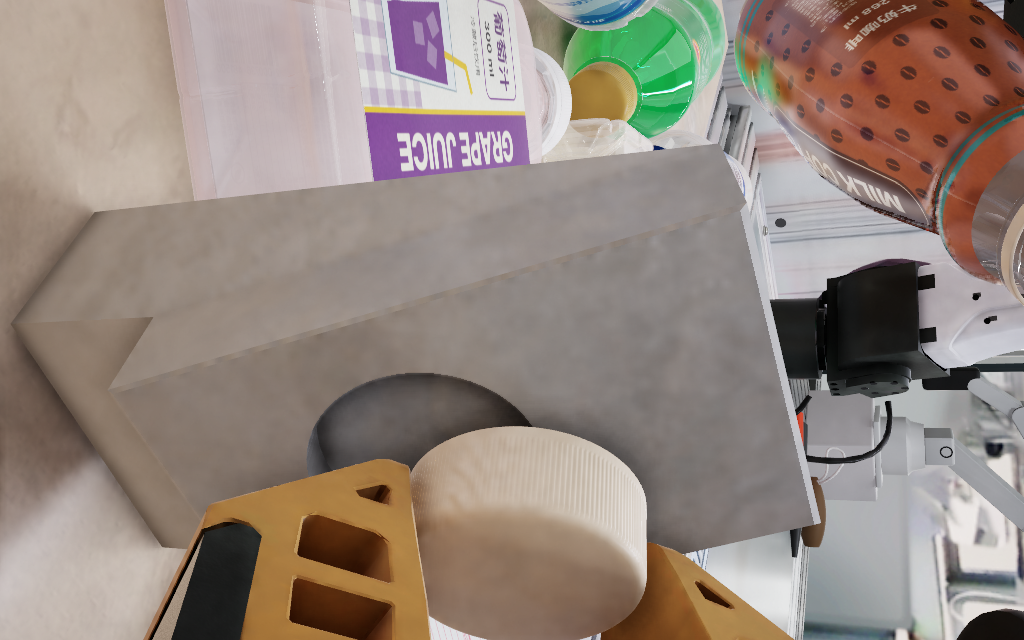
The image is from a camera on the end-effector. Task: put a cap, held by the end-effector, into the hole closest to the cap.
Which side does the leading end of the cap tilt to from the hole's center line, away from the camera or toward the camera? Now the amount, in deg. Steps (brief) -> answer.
Leading end at (525, 504)
10 mm back along its center line: (520, 562)
If it were straight, that would be at (525, 554)
The difference has a component of 9.2 px away from the camera
At about 5.02 px/mm, that's 9.2 / 5.02 = 1.8 mm
Its rear end leans asin(1.8 / 10) = 10° that way, so its leading end points toward the camera
So: toward, 10°

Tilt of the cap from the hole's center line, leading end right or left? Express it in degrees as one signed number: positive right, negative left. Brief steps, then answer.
Leading end at (525, 504)
10 mm back along its center line: (520, 562)
If it were straight, that would be at (525, 554)
The difference has a component of 3.7 px left
At about 7.06 px/mm, that's 3.7 / 7.06 = 0.5 mm
Its rear end leans asin(0.5 / 10) = 3° that way, so its leading end points right
So: 3

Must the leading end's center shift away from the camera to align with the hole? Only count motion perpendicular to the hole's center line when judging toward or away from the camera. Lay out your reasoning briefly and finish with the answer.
Leading end at (525, 504), hole at (426, 470)
Gap along the axis ≈ 4.5 mm
Pushed straight in, it lands at (525, 484)
Its miss has a component of 7.5 px away from the camera
Scale that way ≈ 4.92 px/mm
Offset = 7.5 / 4.92 = 1.5 mm
So: no

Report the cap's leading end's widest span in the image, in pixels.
240 px

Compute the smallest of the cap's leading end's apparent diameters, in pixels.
144 px

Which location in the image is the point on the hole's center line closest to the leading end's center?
(423, 490)
